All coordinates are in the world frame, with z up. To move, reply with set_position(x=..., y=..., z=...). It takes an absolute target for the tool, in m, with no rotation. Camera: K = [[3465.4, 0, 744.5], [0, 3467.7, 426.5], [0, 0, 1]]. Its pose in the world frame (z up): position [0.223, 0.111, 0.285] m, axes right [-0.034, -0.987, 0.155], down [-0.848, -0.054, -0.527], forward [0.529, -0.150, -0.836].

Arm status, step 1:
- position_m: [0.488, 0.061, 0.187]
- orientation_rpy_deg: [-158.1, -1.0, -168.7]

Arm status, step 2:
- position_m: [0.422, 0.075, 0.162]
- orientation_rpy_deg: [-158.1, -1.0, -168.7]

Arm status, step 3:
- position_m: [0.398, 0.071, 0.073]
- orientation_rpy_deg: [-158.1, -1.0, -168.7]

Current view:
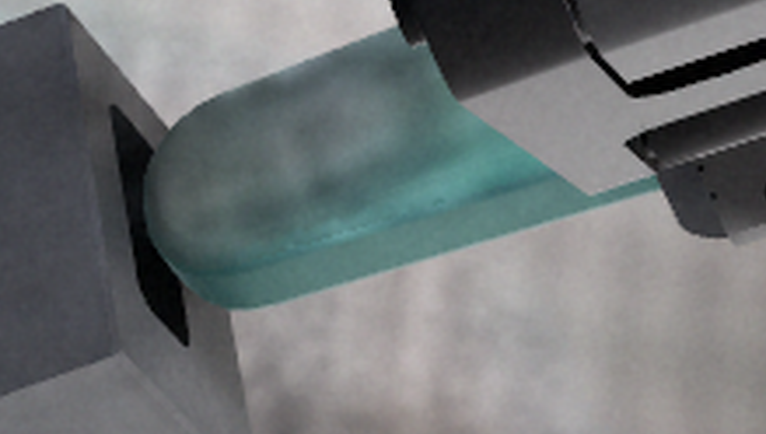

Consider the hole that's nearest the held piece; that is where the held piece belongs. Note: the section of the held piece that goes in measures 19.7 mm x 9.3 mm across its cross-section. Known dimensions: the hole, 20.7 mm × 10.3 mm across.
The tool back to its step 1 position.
set_position(x=0.488, y=0.061, z=0.187)

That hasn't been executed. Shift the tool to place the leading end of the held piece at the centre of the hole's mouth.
set_position(x=0.398, y=0.072, z=0.074)
